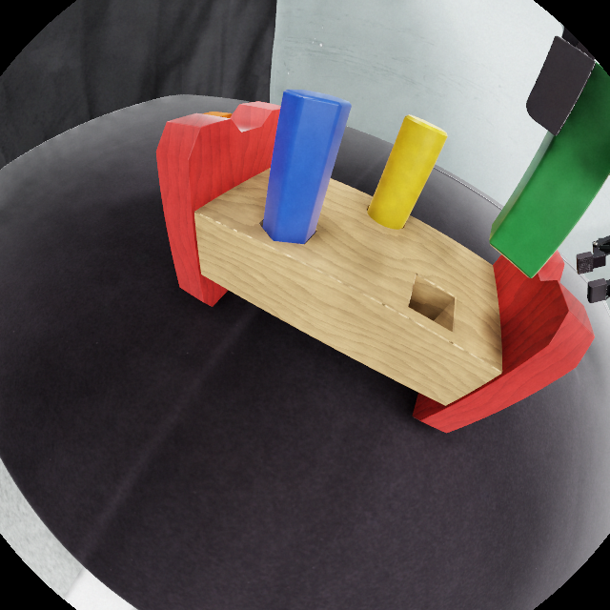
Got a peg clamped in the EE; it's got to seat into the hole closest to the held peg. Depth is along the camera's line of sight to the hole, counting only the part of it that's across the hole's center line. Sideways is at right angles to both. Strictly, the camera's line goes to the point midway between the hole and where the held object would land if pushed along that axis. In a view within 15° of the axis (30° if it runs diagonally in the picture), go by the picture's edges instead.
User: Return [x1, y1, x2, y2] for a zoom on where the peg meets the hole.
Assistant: [370, 150, 610, 390]
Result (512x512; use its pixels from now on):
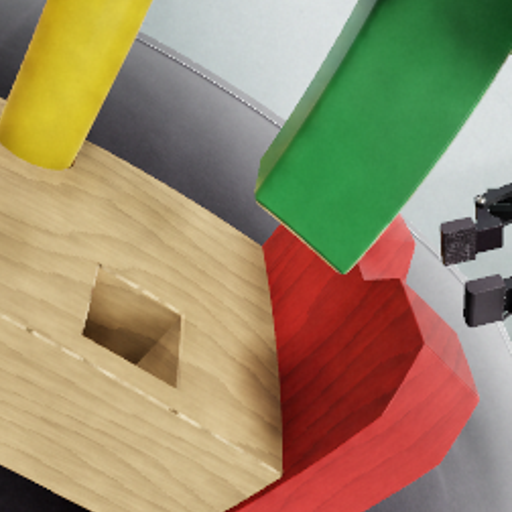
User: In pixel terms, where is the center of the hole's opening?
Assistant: (138, 323)
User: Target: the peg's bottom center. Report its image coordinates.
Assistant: (298, 217)
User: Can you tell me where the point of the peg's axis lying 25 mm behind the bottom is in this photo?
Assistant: (409, 58)
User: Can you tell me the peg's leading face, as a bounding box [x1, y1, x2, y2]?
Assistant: [249, 162, 343, 282]
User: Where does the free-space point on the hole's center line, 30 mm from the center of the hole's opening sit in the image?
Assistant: (265, 158)
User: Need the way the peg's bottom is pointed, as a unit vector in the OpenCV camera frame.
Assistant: [-0.19, 0.60, 0.78]
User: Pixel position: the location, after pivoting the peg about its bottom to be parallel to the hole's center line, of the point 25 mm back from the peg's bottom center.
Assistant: (411, 59)
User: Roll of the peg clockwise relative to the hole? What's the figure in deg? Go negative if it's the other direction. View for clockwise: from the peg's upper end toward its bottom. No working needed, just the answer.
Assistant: 13.3
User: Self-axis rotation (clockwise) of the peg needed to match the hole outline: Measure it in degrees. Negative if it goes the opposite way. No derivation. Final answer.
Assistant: -13.3
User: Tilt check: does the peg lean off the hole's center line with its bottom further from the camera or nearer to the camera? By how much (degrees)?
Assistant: Further, 0.1°
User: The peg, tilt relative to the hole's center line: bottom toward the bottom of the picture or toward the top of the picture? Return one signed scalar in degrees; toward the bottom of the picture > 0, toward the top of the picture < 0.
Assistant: 0.6
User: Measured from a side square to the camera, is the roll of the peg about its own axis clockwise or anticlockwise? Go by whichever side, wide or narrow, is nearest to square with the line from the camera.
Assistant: Anticlockwise
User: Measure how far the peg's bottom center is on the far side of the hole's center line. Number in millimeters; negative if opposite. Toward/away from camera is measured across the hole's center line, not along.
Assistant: 7
